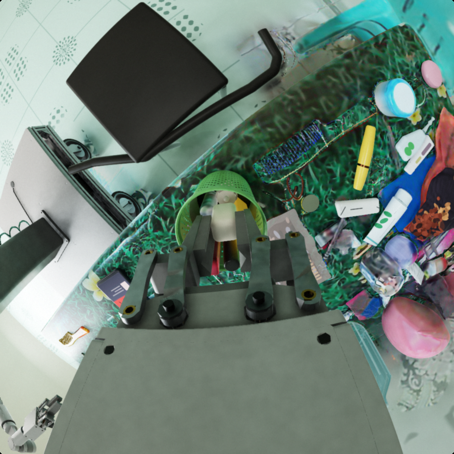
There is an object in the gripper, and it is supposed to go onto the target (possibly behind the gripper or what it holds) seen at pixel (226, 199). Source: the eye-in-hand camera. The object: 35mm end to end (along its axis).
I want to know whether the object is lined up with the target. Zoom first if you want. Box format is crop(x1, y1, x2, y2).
crop(180, 160, 280, 260)
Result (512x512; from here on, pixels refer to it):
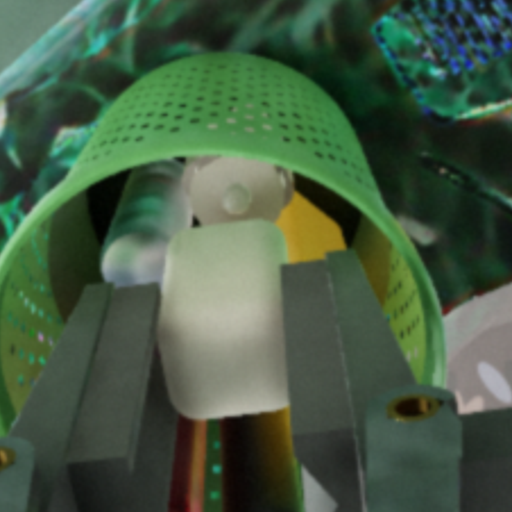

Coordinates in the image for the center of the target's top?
x=236, y=203

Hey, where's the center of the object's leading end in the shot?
x=230, y=273

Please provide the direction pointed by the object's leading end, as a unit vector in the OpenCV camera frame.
[0.00, -0.48, 0.88]

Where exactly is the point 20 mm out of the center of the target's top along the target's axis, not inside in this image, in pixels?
x=234, y=234

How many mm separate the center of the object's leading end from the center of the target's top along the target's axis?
36.5 mm

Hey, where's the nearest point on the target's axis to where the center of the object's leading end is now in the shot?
x=233, y=264

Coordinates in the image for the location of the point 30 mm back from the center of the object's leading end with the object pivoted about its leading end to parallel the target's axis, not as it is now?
x=226, y=341

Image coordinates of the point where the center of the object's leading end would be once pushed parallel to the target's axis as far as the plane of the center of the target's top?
x=234, y=211

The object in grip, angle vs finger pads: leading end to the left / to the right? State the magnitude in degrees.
Right, 0.3 deg

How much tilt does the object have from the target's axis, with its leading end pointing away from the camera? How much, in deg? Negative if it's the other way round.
-4.4

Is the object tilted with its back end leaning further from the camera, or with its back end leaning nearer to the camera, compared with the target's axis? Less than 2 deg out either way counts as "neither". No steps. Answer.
Further

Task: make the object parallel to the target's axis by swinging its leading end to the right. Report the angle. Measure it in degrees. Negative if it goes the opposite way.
0.7

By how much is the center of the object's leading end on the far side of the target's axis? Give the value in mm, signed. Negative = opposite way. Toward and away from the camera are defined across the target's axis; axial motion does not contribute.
1.8
